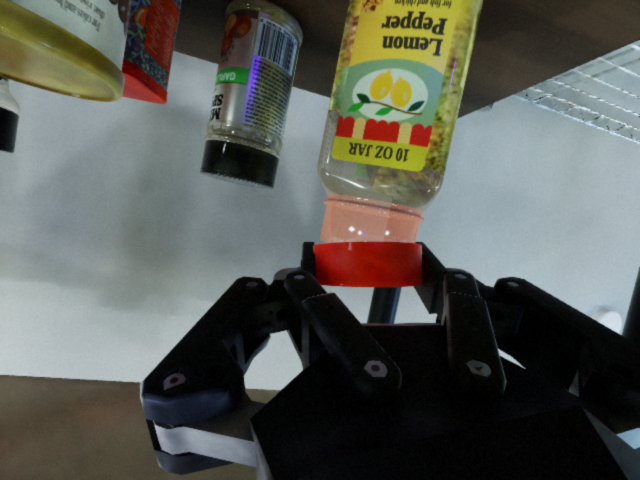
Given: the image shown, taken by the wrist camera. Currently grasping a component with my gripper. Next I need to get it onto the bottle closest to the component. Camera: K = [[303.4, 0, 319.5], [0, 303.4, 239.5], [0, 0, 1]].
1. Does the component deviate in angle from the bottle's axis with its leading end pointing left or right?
Left

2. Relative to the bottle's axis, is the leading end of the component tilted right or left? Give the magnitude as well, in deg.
12° left

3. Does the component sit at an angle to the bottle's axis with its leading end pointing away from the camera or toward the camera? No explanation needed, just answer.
Away

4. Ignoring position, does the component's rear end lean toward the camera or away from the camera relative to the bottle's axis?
Toward
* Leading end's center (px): [365, 245]
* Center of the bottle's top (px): [372, 213]
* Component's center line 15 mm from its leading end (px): [366, 274]
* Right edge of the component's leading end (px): [420, 245]
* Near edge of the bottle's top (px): [372, 209]
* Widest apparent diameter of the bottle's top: 103 px
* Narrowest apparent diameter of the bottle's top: 6 px
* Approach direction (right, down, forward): [0.19, -0.98, -0.06]
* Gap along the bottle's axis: 17 mm
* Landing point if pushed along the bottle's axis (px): [372, 213]
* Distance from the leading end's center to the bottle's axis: 1 mm
